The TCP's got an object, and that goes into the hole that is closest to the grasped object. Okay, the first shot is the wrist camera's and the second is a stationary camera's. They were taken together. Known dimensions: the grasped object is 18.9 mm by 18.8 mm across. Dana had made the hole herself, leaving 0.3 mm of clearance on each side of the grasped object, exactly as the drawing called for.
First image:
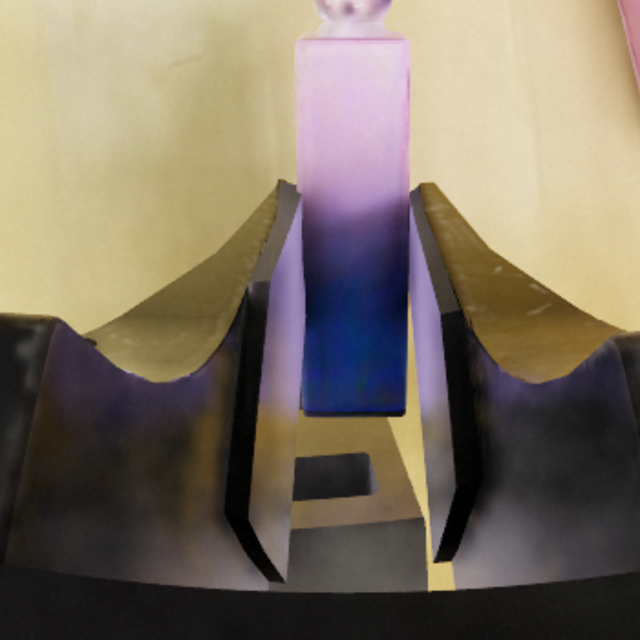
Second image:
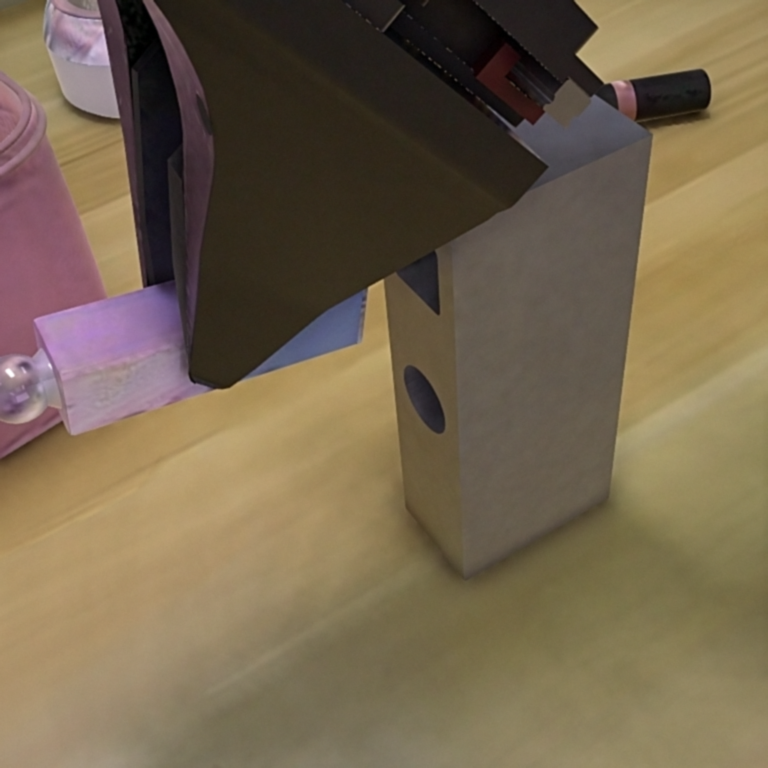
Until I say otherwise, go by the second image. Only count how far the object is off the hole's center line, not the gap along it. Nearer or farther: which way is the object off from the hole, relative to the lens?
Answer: Farther

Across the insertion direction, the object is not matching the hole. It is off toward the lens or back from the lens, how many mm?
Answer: Back from the lens, 9.6 mm.

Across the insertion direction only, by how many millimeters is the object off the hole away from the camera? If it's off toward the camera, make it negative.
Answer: +9.6 mm

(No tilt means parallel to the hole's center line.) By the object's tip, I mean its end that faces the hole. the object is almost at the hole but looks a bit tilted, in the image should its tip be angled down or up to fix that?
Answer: its tip should be angled up.

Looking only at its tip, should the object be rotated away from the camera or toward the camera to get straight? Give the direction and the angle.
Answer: Toward the camera, 4°

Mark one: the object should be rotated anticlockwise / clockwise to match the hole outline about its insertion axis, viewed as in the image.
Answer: anticlockwise

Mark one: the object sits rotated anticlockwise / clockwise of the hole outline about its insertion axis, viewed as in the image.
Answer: clockwise
